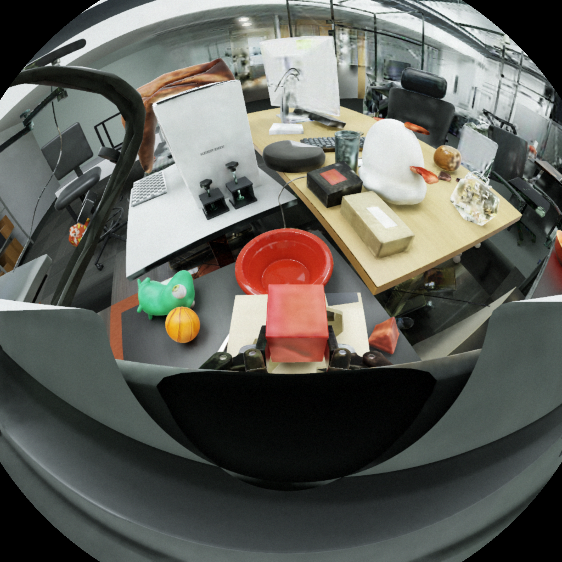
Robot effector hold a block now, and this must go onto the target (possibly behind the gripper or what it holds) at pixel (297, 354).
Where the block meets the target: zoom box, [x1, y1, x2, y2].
[140, 200, 420, 480]
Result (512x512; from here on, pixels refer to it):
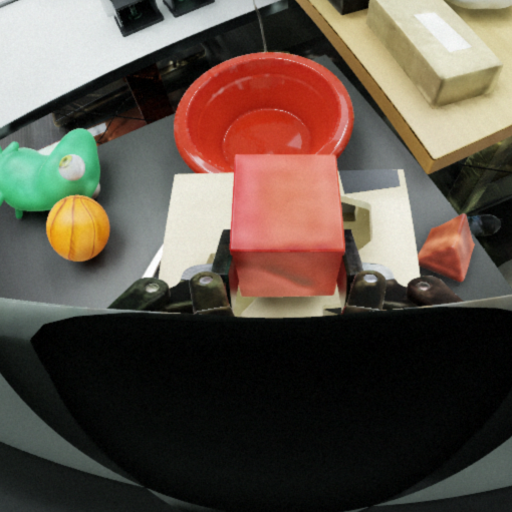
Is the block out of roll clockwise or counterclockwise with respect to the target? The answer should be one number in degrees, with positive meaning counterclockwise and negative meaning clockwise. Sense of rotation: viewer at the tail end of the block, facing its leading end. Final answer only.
+1
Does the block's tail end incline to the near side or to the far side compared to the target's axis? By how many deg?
1° to the far side
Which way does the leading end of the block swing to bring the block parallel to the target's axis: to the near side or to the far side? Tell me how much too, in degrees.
1° to the far side
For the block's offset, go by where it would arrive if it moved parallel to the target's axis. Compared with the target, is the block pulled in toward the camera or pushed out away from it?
Pushed out
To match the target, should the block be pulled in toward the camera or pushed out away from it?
Pulled in
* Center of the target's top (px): (287, 283)
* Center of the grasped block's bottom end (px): (286, 253)
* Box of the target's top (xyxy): [142, 167, 432, 408]
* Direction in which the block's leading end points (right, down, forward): [0.09, 0.61, 0.79]
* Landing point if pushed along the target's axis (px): (287, 263)
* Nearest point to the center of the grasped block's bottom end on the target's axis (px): (287, 274)
